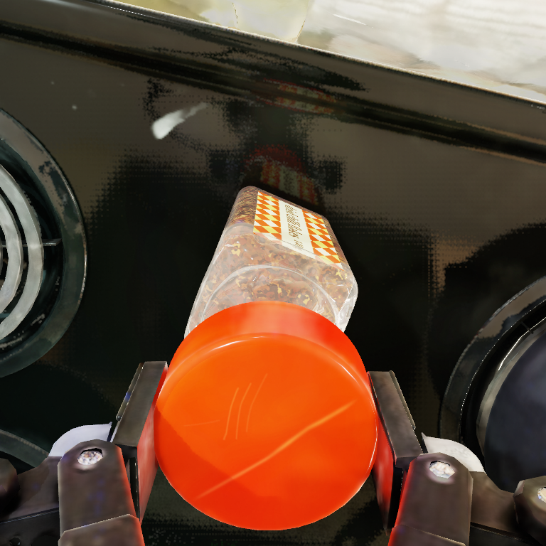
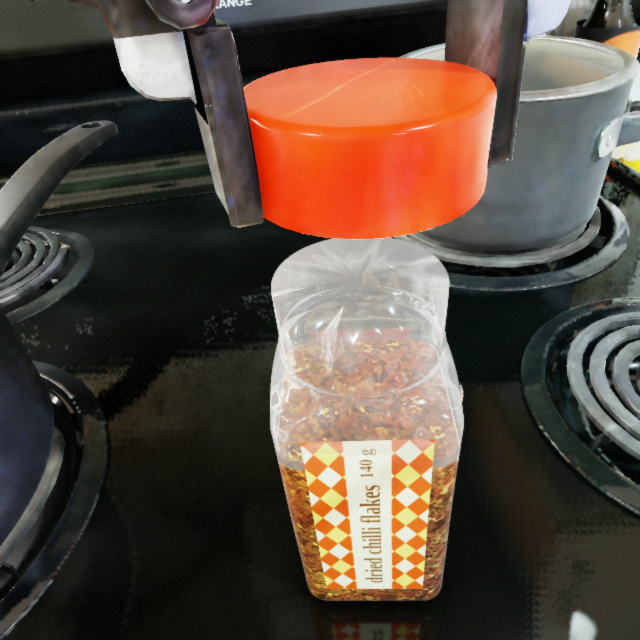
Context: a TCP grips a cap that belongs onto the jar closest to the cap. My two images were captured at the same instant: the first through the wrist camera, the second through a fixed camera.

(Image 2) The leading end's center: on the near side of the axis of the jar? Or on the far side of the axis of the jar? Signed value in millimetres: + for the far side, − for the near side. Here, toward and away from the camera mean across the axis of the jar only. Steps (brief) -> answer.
Image 2: leading end at (364, 182), jar at (358, 278)
Image 1: leading end at (266, 394), jar at (268, 359)
Let g be the gap along the axis, d the offset away from image 2's camera, and s the offset to the right in image 2
s ≈ 2.1 mm
In image 2 it looks 22.8 mm out along the axis: 0.83 g + 0.56 d = 22.8
In image 1 it looks 9.7 mm out along the axis: 0.46 g + 0.82 d - 0.34 s = 9.7
Solving: g = 30.4 mm, d = -4.4 mm
=> -4.4
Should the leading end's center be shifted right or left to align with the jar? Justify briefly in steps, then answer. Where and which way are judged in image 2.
Leading end at (364, 182), jar at (358, 278)
Gap along the axis ≈ 30.6 mm
Pushed straight on, it lands at (366, 287)
Its miss has a component of 7.7 px right
Scale that way ≈ 3.58 px/mm
Offset = 7.7 / 3.58 = 2.2 mm
=> Left
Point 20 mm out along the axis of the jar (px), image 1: (267, 390)
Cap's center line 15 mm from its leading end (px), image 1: (265, 425)
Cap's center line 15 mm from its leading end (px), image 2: (363, 118)
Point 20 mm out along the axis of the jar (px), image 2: (356, 214)
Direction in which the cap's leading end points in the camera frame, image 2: [0.07, 0.78, 0.63]
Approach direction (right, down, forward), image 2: [0.08, 0.78, 0.62]
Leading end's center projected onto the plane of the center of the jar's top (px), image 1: (268, 345)
